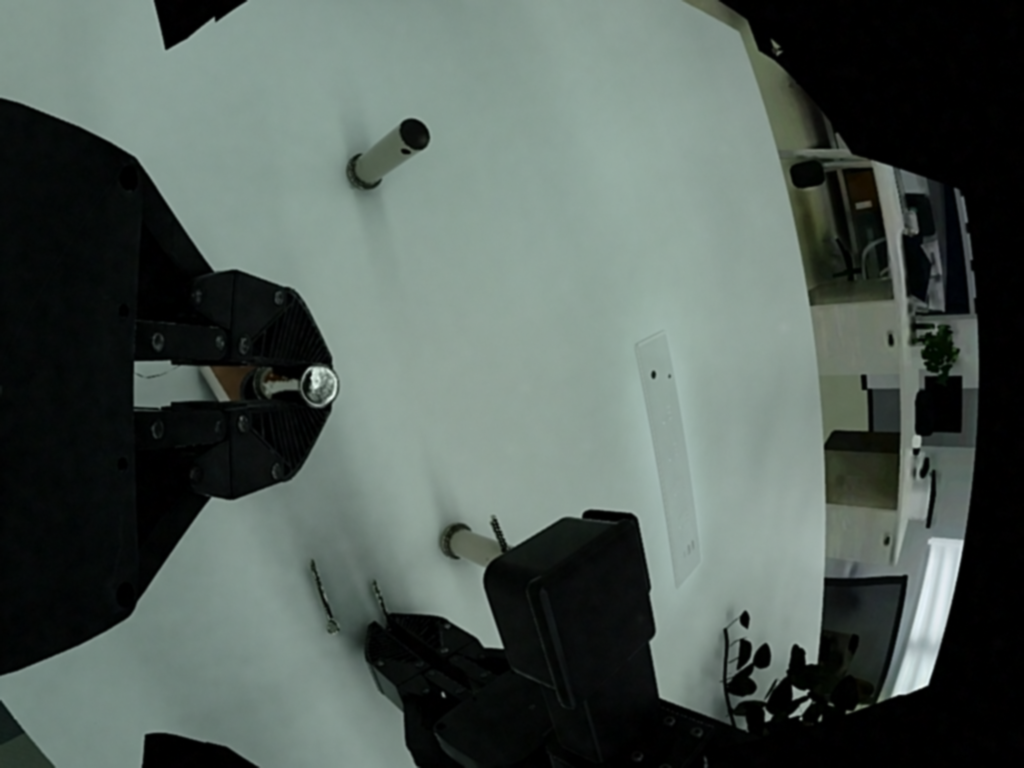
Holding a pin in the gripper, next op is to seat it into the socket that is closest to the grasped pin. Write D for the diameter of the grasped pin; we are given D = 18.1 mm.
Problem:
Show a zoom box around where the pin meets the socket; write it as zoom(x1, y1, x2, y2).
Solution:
zoom(220, 300, 350, 430)
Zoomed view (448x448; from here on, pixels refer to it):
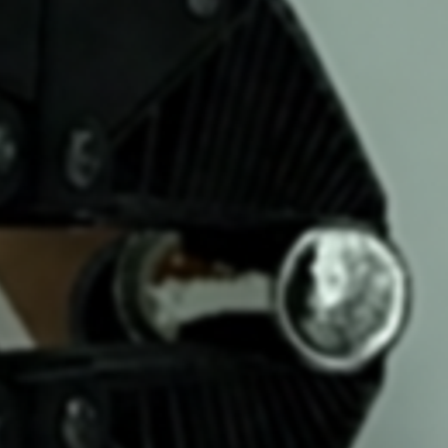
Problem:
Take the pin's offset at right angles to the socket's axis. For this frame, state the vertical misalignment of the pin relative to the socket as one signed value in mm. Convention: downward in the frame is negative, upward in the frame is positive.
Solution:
+4.0 mm
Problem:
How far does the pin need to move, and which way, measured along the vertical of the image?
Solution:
4.0 mm toward the bottom
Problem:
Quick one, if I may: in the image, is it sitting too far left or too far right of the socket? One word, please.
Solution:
left
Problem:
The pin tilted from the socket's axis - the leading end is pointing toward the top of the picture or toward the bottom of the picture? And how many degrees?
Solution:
1° up
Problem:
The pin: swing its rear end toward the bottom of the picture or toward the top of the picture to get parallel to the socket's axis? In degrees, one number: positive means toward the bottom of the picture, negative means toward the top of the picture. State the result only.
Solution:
-1
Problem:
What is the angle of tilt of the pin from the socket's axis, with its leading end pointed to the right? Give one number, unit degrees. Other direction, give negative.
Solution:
2
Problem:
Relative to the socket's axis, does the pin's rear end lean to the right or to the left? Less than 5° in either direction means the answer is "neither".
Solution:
neither
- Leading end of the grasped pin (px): (185, 286)
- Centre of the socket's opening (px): (150, 317)
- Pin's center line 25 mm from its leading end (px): (235, 289)
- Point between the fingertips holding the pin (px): (287, 289)
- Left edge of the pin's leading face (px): (113, 286)
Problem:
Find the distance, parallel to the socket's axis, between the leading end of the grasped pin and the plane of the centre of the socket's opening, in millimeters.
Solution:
Unclear when looking along the axis: probably 12 to 38 mm. A side view would settle it.
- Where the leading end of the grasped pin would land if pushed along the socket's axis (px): (122, 288)
